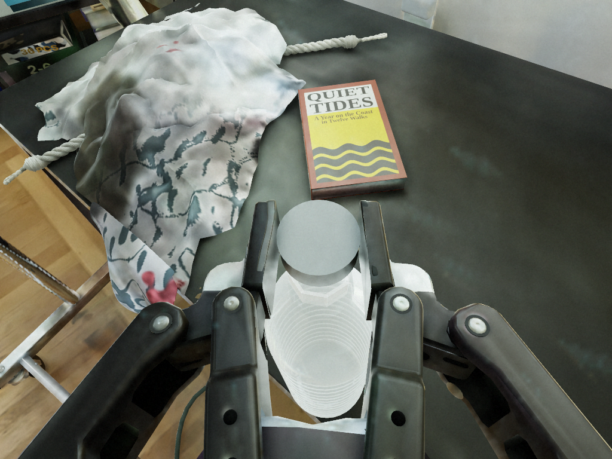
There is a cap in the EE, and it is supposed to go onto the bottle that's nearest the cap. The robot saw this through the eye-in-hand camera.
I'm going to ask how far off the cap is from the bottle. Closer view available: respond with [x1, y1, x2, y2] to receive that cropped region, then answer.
[260, 190, 390, 320]
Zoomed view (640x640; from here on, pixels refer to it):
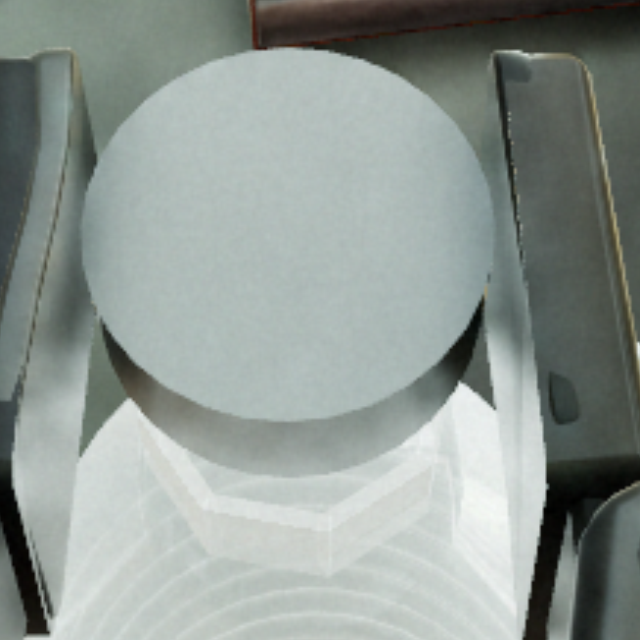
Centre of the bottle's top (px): (294, 385)
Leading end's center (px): (289, 293)
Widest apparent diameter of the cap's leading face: 383 px
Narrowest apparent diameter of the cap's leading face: 349 px
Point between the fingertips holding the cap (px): (290, 132)
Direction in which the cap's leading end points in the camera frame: [0.05, 0.46, 0.89]
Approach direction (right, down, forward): [0.06, 0.56, 0.83]
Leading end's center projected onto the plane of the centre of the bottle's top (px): (291, 321)
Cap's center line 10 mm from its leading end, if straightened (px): (286, 223)

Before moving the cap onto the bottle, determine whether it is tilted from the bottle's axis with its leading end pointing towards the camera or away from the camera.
Away

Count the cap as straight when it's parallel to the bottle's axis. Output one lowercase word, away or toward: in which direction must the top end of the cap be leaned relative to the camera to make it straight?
away

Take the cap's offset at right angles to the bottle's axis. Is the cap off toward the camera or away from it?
away
